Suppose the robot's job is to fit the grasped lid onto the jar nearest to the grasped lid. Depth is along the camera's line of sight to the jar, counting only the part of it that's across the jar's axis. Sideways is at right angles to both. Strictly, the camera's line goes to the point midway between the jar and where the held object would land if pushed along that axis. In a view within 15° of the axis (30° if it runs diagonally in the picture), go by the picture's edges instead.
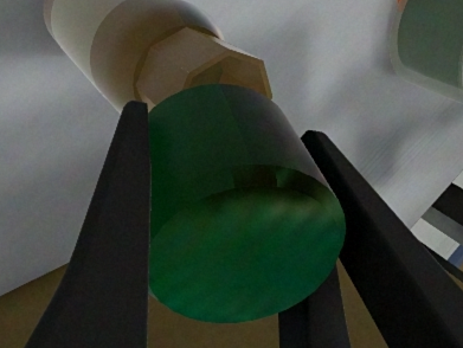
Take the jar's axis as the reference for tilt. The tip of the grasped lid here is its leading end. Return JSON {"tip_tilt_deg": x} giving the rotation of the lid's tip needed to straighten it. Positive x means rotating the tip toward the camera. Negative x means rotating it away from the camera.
{"tip_tilt_deg": 11}

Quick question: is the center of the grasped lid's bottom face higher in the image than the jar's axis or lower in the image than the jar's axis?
Lower

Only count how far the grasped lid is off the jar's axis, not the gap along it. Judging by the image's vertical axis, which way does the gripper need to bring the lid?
Up

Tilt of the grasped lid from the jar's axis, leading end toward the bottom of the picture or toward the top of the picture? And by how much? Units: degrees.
Up, 19°

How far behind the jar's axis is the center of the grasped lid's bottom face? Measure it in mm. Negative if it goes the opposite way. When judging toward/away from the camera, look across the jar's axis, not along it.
-4.9

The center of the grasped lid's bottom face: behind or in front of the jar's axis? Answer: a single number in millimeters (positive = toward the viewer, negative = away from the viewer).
4.9
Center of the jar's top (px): (225, 107)
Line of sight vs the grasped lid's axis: 41°
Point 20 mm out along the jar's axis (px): (286, 153)
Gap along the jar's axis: 11.0 mm
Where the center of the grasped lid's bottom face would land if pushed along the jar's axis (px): (185, 129)
